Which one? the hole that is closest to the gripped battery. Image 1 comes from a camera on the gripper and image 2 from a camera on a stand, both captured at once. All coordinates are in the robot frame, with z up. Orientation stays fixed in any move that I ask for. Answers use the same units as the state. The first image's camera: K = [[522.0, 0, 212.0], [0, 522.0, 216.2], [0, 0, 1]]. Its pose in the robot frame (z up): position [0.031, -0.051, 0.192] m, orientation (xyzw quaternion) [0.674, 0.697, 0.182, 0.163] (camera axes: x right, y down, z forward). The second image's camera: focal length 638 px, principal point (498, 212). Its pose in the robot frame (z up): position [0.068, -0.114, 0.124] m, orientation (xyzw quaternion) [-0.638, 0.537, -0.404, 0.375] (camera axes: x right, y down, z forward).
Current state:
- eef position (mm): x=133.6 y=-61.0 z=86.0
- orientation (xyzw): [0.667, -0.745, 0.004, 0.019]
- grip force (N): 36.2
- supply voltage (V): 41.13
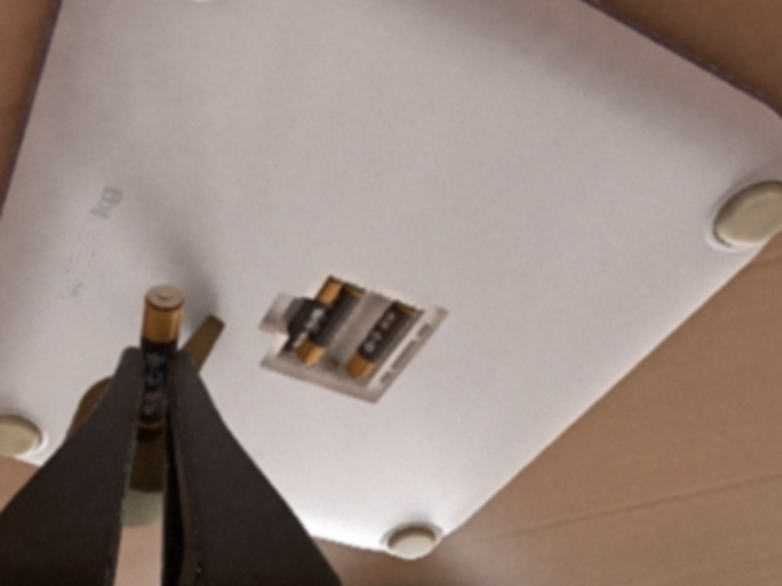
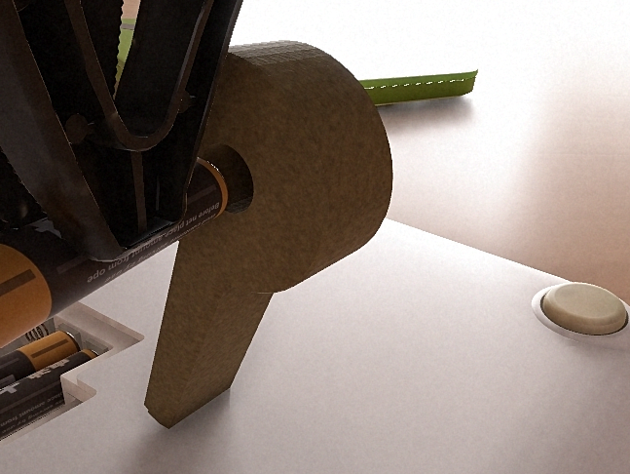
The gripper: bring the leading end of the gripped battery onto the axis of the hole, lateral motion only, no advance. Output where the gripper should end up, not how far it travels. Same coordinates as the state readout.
x=133.6 y=-60.9 z=85.8
